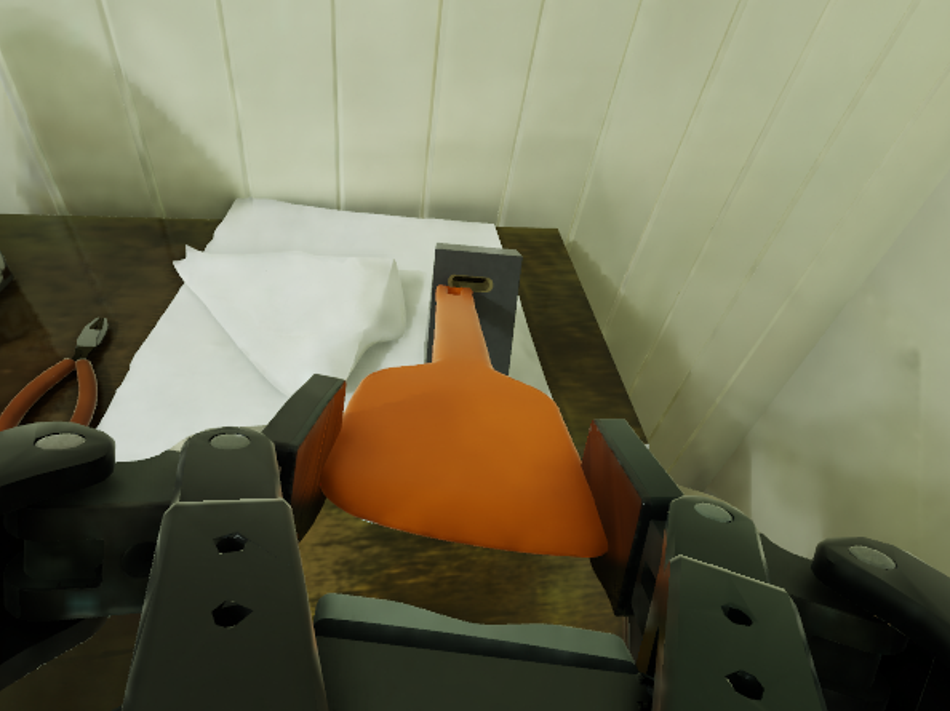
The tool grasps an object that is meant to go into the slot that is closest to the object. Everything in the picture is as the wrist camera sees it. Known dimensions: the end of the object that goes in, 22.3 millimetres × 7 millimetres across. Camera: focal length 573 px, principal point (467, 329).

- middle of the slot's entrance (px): (470, 283)
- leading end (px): (454, 291)
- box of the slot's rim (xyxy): [451, 276, 489, 290]
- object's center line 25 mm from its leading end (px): (454, 298)
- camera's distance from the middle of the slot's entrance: 35.4 cm
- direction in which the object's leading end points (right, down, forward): [-0.03, -0.24, 0.97]
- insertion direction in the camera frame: [-0.03, -0.25, 0.97]
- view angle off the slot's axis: 10°
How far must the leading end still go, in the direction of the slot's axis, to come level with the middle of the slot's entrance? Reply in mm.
Hard to tell when looking along the axis: probably 0 to 26 mm. A look from the side would help.
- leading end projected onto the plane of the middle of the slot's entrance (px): (454, 290)
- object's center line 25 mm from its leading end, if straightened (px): (454, 299)
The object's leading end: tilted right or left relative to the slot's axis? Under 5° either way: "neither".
neither
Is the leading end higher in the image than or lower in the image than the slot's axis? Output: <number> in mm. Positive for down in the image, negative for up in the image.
4
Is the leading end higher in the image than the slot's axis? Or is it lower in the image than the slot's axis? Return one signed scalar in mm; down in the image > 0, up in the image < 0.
4
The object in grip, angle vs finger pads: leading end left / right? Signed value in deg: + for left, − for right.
2
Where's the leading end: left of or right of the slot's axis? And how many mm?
10 mm left
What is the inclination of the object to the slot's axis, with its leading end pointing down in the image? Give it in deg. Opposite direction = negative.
1
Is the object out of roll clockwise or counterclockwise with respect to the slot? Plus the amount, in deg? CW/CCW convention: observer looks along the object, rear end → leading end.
1° clockwise
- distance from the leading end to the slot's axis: 11 mm
